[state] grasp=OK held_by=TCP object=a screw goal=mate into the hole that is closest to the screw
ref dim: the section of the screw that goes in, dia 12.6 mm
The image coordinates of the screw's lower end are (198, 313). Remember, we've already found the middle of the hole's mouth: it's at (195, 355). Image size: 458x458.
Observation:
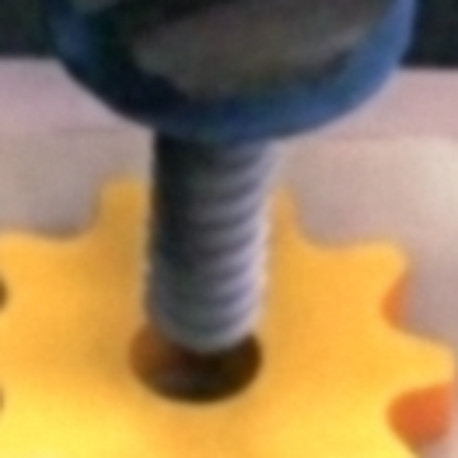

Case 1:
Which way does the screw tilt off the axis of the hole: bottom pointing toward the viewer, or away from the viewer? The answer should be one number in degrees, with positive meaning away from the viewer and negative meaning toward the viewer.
6.8
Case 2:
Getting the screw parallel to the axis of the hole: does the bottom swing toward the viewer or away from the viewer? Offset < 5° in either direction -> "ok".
toward
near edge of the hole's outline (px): (192, 403)
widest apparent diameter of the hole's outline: 132 px
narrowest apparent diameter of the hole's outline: 94 px
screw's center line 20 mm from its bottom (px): (208, 185)
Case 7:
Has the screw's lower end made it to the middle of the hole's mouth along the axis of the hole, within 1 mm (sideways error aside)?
no
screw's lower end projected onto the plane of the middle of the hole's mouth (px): (196, 357)
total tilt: 6.8°
